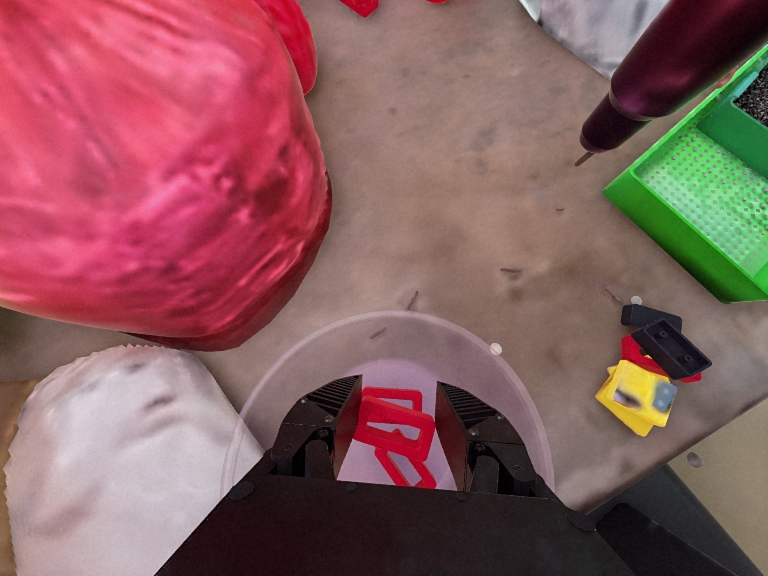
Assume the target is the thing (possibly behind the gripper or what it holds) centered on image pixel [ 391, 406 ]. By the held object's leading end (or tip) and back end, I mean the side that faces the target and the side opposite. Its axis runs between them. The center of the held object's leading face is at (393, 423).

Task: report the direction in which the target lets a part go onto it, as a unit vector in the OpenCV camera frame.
[0.00, 0.20, 0.98]
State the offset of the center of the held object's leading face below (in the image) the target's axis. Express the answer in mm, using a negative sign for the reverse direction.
+3
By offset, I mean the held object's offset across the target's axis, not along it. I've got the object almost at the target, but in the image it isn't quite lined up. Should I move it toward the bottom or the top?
top
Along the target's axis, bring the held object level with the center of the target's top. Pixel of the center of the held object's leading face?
(392, 410)
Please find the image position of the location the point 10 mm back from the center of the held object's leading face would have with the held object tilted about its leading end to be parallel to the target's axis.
(394, 428)
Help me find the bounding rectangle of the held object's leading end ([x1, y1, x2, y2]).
[353, 393, 434, 454]
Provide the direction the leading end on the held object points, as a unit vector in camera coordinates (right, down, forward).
[0.04, 0.07, 1.00]
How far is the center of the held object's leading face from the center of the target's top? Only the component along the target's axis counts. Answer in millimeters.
Unclear when looking along the axis: probably 24 to 48 mm. A side view would settle it.
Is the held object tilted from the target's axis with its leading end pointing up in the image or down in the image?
up
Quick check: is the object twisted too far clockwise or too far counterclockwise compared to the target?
clockwise
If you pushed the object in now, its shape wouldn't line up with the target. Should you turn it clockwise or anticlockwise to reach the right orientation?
Turn it anticlockwise.
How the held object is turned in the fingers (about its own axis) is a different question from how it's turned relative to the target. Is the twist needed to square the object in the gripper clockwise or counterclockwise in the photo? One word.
counterclockwise
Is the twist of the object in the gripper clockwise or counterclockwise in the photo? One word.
clockwise
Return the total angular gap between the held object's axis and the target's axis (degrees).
8
